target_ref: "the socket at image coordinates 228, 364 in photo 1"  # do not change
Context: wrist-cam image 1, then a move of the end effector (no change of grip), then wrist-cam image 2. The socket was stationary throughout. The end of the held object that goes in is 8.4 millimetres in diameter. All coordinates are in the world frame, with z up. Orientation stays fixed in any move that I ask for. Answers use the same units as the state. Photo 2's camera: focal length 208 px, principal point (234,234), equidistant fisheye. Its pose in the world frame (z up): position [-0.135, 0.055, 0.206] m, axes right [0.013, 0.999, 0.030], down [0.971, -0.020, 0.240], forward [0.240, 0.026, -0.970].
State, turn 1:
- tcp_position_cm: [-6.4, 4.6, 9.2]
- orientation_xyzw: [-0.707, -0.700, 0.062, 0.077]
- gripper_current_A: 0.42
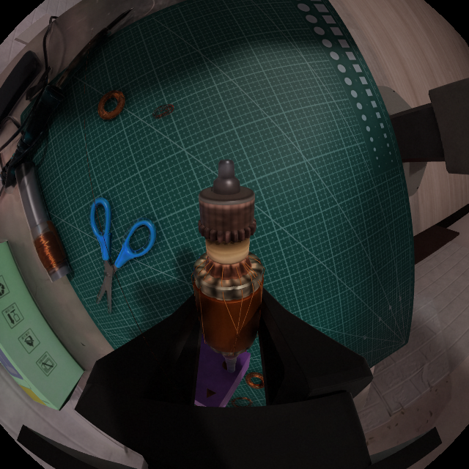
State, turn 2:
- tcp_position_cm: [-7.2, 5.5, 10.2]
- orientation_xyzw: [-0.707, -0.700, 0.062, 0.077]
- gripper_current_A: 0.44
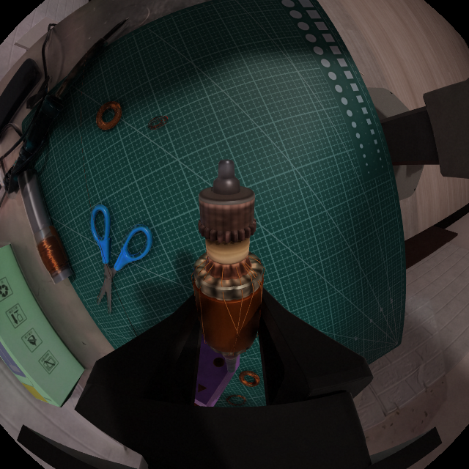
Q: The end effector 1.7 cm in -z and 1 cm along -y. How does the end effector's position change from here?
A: [0.0, -1.0, -1.7]
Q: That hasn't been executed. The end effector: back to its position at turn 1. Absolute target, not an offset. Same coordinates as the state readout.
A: [-6.4, 4.6, 9.2]
